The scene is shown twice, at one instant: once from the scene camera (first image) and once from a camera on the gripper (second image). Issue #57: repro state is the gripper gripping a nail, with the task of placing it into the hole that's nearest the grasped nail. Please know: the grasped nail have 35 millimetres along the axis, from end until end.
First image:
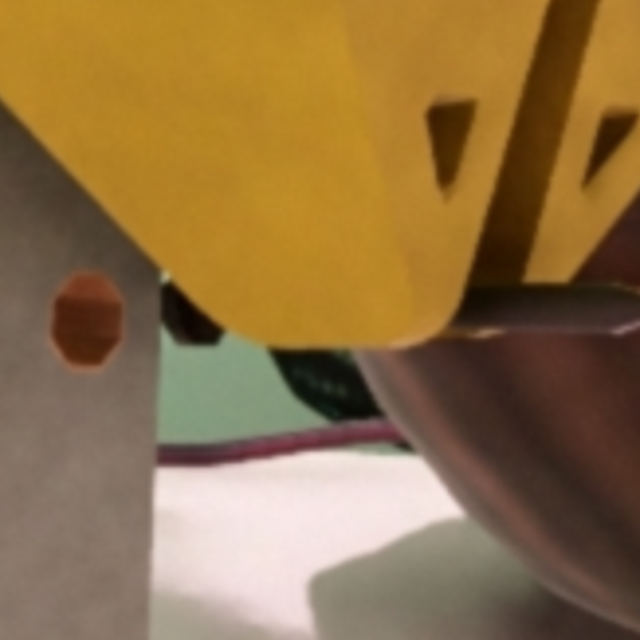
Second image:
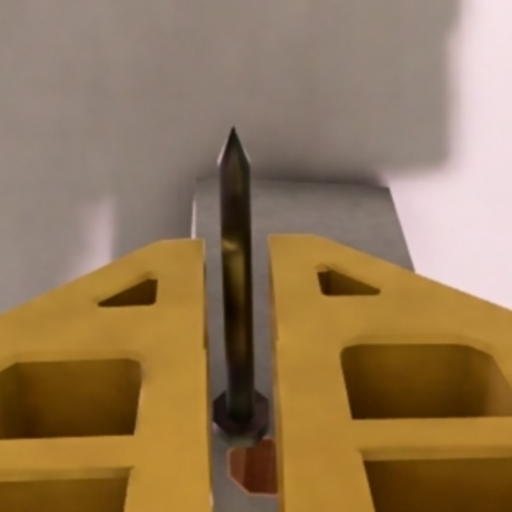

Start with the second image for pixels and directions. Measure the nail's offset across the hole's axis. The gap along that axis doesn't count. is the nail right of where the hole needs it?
no
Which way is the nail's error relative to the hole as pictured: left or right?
Left
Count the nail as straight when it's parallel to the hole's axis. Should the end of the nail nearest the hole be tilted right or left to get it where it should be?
left
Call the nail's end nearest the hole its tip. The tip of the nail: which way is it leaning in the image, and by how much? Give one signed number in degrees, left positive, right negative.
-5°
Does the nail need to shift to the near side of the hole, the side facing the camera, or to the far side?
far
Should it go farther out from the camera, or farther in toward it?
Farther out from the camera, 2 mm.
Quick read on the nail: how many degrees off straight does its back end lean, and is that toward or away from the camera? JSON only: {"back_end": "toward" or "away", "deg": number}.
{"back_end": "toward", "deg": 5}
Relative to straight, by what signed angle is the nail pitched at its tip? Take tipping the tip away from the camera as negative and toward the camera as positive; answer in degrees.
-5°
